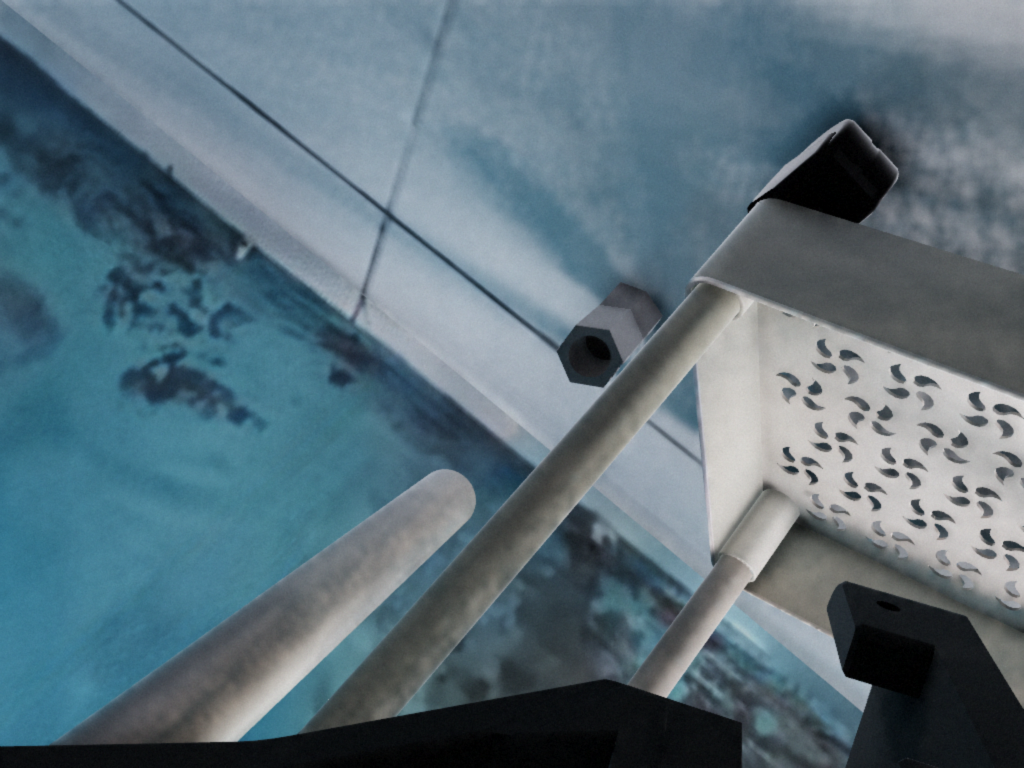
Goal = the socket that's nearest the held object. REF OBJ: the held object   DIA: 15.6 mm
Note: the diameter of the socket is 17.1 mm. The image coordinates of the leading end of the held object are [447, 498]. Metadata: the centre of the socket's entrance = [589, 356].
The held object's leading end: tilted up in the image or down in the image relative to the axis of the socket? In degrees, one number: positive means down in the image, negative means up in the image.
+7

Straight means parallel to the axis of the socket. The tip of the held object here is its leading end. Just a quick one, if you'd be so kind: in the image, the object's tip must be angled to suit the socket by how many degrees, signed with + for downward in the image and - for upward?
-7°

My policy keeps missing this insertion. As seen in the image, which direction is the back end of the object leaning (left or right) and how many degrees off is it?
Right, 3 degrees

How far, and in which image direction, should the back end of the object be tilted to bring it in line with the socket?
3° to the left

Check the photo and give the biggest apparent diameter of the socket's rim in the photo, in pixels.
43

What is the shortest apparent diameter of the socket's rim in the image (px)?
41

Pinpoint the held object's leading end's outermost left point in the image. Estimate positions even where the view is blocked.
[418, 495]

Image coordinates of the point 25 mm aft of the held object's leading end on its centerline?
[417, 522]

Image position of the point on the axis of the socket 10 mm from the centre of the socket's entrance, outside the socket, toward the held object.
[583, 362]

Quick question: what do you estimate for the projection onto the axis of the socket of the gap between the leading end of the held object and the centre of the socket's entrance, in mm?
168

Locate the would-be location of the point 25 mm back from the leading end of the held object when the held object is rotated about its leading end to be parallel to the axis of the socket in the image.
[411, 533]

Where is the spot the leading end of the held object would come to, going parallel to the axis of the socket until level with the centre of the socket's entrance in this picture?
[588, 356]
